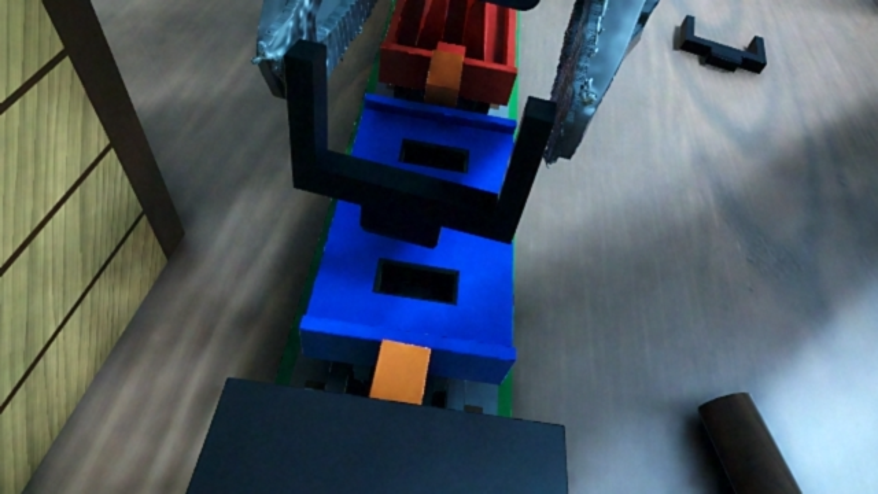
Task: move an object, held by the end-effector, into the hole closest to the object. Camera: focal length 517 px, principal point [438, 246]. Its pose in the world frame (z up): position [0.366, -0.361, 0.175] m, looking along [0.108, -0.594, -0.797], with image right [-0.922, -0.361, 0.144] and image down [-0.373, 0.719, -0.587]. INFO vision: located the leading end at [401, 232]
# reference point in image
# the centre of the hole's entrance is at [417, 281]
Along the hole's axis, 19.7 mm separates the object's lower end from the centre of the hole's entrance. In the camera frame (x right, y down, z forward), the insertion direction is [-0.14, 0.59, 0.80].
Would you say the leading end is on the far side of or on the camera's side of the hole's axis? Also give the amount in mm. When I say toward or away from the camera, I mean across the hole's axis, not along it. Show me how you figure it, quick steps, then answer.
Leading end at [401, 232], hole at [417, 281]
Gap along the axis ≈ 19.7 mm
Pushed straight in, it lands at [395, 274]
Its miss has a component of 3.3 px away from the camera
Scale that way ≈ 2.94 px/mm
Offset = 3.3 / 2.94 = 1.1 mm
Answer: Far side, 1.1 mm

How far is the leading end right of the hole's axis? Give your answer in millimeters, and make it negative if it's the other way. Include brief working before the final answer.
Leading end at [401, 232], hole at [417, 281]
Gap along the axis ≈ 19.7 mm
Pushed straight in, it lands at [395, 274]
Its miss has a component of 22.5 px left
Scale that way ≈ 3.5 px/mm
Offset = 22.5 / 3.5 = 6.4 mm
Answer: -6.4

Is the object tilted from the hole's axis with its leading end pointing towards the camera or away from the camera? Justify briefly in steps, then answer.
If it were straight, the object would be seen about 38° from end-on
It's seen about 45° from end-on
Its upper end leans 45 - 38 = 7° away from the camera, so its leading end points towards the camera
Answer: Towards

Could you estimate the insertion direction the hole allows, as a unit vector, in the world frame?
[0.00, 0.00, -1.00]

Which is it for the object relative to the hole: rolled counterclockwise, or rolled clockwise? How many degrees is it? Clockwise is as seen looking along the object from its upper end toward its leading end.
Clockwise, 8 degrees

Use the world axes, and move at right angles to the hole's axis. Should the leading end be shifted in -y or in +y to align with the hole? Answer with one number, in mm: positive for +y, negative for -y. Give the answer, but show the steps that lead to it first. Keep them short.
Move right ≈ 6.4 mm, along [-0.96, -0.26, 0.00]
Move away from the camera ≈ -1.1 mm, along [0.26, -0.96, 0.00]
y: 6.4 × -0.26 + -1.1 × -0.96 = -0.6 mm
Answer: -0.6

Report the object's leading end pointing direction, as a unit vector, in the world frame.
[-0.04, 0.11, -0.99]
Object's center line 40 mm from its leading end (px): [420, 92]
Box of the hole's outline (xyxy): [376, 261, 455, 301]
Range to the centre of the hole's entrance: 14.8 cm
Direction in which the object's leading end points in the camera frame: [-0.15, 0.68, 0.72]
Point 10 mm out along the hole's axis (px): [421, 261]
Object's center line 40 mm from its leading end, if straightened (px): [419, 106]
